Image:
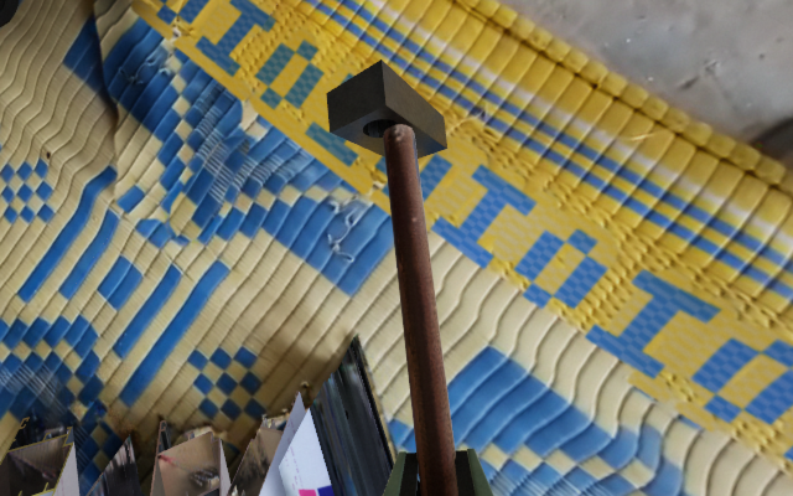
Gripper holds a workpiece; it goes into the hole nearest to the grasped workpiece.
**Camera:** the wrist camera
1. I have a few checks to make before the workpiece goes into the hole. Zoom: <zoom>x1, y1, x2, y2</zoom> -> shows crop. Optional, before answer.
<zoom>320, 70, 500, 250</zoom>
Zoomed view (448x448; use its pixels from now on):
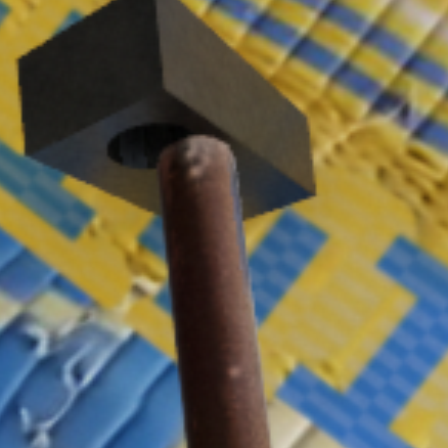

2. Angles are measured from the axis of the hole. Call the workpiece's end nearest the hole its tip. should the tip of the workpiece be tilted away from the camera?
no

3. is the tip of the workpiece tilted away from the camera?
yes

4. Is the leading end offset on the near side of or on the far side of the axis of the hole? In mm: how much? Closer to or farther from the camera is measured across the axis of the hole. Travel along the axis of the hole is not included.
far side, 1 mm

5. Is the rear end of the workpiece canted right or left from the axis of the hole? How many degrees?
right, 1 degree

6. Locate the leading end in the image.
(194, 157)

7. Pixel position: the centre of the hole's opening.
(153, 147)

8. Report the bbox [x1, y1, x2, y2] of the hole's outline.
[106, 123, 198, 169]

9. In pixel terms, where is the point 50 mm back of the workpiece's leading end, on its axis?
(214, 328)

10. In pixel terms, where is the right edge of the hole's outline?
(199, 142)

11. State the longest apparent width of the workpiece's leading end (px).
76 px

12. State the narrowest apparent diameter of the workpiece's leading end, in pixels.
43 px

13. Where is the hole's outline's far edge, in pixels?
(156, 169)

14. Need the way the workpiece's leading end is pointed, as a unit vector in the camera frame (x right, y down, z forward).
[-0.11, -0.98, 0.18]

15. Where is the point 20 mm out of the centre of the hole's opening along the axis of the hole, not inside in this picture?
(159, 217)

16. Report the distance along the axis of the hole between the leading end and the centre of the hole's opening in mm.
4 mm

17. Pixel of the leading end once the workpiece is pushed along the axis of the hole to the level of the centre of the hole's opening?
(193, 145)

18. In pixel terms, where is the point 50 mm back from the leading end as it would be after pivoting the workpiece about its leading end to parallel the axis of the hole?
(212, 334)
